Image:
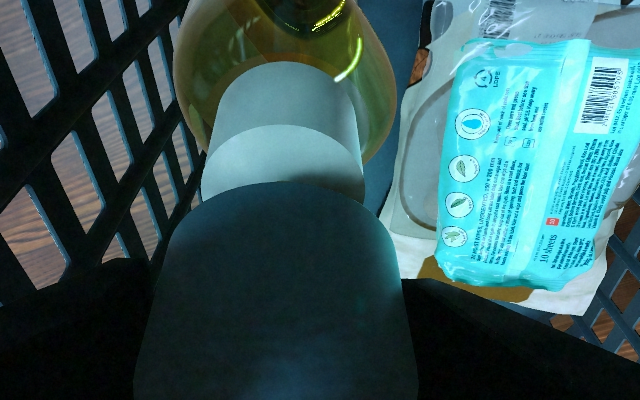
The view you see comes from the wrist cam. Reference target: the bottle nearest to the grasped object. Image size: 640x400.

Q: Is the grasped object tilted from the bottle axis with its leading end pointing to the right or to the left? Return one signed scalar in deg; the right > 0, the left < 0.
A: 0
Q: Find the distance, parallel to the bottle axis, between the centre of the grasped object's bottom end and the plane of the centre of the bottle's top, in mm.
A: 13.0 mm
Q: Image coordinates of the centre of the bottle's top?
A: [284, 199]
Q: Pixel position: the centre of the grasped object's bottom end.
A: [283, 269]
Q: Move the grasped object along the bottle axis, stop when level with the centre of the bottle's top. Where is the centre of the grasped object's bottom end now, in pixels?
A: [285, 213]
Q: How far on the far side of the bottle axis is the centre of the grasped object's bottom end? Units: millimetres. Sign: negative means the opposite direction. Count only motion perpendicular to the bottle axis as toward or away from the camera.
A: 3.1
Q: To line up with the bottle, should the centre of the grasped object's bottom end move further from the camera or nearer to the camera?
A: Nearer
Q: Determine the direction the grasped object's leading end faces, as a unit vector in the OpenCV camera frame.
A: [-0.03, -0.64, 0.76]
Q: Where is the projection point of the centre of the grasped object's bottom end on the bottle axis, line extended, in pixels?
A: [282, 255]
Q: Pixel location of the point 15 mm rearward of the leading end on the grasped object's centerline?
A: [279, 360]
